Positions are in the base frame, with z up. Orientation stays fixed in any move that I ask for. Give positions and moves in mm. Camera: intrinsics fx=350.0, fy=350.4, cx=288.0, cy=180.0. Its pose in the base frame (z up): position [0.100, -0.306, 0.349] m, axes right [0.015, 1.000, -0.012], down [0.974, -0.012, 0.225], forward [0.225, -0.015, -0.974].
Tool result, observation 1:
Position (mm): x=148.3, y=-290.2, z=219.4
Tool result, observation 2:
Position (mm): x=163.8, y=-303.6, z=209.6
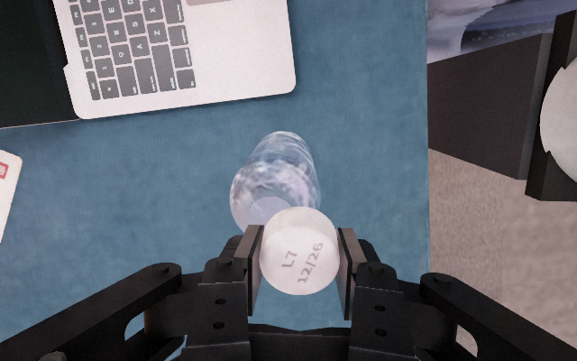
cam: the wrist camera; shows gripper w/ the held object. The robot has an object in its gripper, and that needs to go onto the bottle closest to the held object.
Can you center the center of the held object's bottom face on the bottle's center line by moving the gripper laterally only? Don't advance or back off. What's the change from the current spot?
x=2.5, y=-14.5, z=0.0
